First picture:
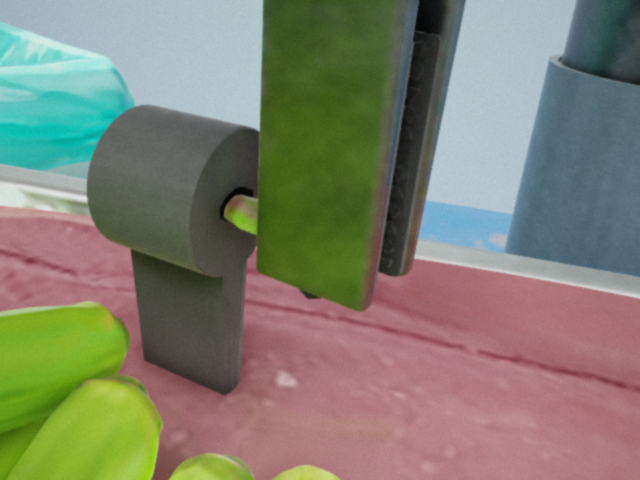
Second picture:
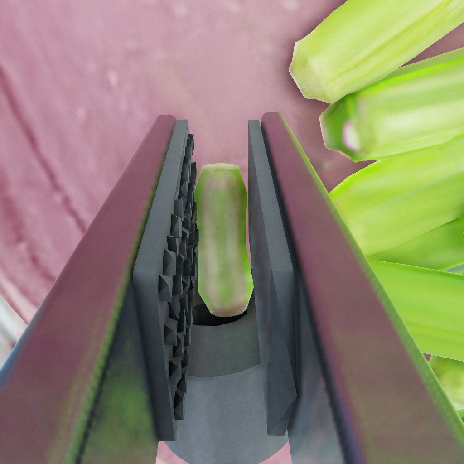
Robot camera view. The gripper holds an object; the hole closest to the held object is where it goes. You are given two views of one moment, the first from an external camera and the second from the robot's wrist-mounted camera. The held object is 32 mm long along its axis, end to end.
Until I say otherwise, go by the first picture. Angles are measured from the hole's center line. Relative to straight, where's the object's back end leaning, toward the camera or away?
It's leaning away from the camera.

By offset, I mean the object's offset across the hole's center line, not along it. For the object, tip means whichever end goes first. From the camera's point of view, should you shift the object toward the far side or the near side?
The far side

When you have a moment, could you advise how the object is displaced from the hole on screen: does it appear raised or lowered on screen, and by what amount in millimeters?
Lowered, 0.9 mm

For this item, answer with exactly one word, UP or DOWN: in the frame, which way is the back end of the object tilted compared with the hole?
DOWN
